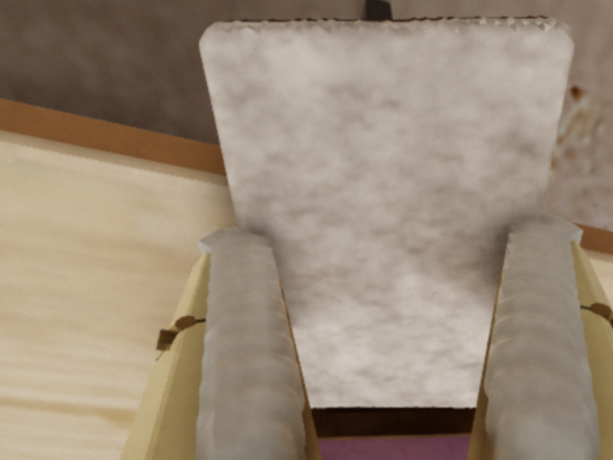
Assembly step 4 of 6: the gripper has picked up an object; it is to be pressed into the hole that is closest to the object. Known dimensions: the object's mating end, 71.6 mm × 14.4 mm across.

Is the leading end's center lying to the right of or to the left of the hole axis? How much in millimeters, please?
5.9 mm right
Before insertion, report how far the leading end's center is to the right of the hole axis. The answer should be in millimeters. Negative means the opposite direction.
5.9
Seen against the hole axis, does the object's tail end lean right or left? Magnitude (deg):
1° right
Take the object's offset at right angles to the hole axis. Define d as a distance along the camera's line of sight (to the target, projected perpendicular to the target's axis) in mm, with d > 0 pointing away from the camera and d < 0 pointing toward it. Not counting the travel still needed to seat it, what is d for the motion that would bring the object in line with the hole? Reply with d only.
-2.9
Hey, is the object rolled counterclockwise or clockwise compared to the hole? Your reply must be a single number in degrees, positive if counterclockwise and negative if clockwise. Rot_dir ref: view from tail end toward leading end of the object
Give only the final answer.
-1
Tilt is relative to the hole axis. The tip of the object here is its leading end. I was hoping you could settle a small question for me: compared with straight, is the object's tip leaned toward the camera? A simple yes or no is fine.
Yes
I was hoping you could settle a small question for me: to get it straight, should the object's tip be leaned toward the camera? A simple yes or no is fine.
No
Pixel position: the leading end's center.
(390, 395)
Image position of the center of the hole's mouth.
(373, 411)
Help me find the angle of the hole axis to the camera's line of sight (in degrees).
27
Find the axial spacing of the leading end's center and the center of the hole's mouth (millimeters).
4.7
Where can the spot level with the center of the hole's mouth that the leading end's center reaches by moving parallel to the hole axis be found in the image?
(390, 402)
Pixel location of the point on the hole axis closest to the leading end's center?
(372, 404)
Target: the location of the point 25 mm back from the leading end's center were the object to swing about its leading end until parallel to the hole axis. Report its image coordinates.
(389, 350)
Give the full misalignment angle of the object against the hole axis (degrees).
12
